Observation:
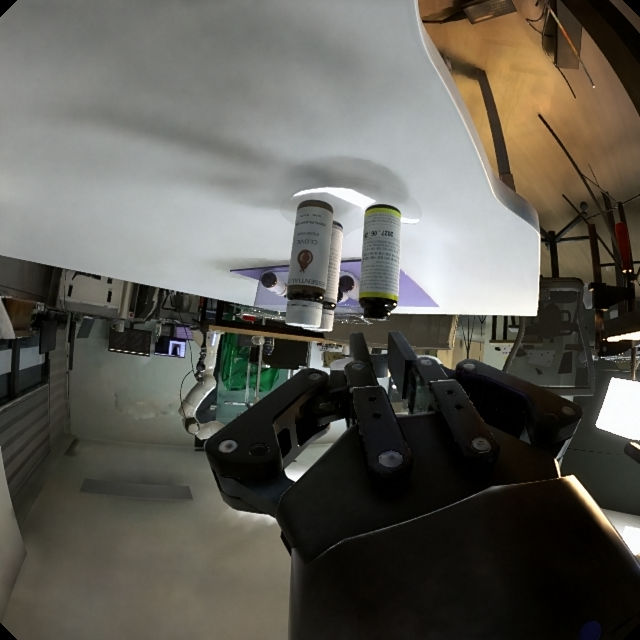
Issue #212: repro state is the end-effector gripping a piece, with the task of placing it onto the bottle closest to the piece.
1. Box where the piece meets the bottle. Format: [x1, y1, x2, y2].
[310, 280, 410, 380]
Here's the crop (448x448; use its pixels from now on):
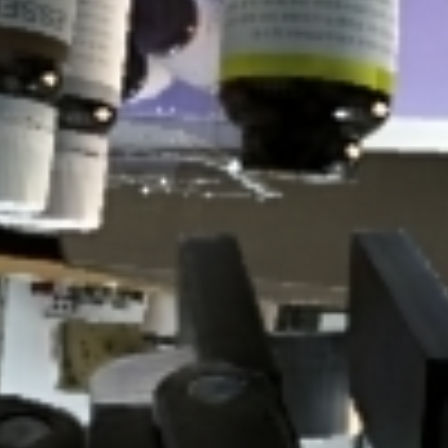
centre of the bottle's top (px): [298, 174]
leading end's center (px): [281, 332]
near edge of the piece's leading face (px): [280, 333]
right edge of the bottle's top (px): [358, 179]
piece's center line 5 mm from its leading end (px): [282, 369]
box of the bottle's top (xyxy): [238, 166, 358, 182]
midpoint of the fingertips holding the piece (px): [290, 307]
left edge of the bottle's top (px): [237, 169]
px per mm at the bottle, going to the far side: 0.8
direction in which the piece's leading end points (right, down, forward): [-0.02, -0.99, 0.10]
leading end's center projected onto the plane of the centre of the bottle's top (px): [295, 175]
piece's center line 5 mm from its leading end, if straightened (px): [277, 369]
